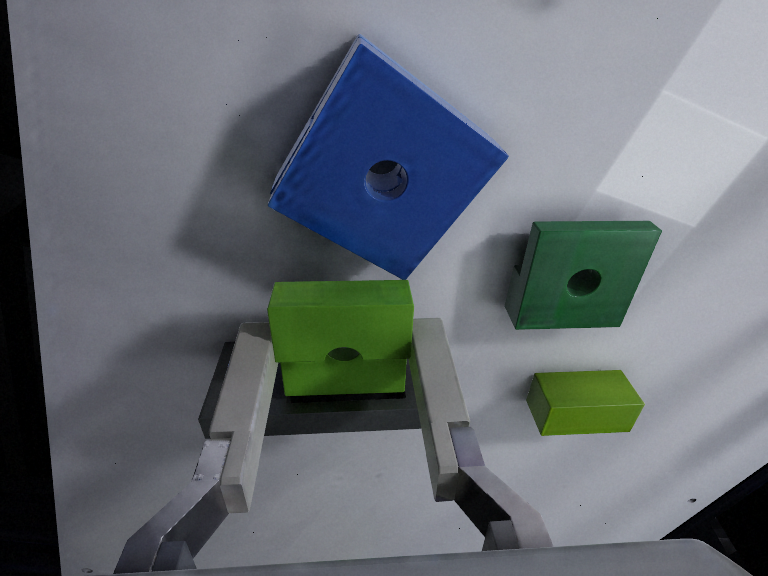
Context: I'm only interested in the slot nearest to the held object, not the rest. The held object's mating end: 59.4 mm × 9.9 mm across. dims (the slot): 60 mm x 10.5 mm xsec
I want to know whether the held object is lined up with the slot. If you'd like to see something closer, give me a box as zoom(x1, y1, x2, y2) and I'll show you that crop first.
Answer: zoom(260, 250, 490, 480)
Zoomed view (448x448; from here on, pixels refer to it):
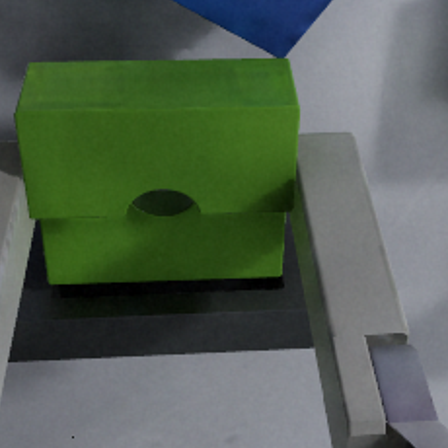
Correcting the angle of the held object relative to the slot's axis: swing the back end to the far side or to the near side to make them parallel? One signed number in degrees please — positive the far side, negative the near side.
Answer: -3
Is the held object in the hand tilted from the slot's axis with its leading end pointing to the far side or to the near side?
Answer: Near side
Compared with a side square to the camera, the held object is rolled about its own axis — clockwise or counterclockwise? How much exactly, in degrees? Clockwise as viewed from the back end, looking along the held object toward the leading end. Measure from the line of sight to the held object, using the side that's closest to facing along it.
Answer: 2 degrees clockwise
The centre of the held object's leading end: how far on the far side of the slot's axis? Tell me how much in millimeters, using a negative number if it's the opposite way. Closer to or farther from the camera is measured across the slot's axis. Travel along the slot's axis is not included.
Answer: 0.1
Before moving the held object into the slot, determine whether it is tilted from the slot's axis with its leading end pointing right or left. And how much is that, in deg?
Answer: 1 degree left
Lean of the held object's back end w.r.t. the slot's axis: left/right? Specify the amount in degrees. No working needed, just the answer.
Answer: 1 degree right
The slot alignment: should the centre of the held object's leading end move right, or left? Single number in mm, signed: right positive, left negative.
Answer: 0.4
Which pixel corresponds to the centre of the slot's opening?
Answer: (168, 278)
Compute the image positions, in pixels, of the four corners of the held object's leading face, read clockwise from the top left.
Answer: (52, 257), (278, 249), (282, 277), (48, 285)
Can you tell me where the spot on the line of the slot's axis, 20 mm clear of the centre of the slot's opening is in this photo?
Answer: (165, 223)
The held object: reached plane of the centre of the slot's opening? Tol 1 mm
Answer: No
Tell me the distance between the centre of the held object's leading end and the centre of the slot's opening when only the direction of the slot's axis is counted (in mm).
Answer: 4.2
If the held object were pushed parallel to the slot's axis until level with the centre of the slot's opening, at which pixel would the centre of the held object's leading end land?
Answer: (167, 278)
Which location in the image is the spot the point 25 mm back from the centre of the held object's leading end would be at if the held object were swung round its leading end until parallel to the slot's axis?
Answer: (162, 196)
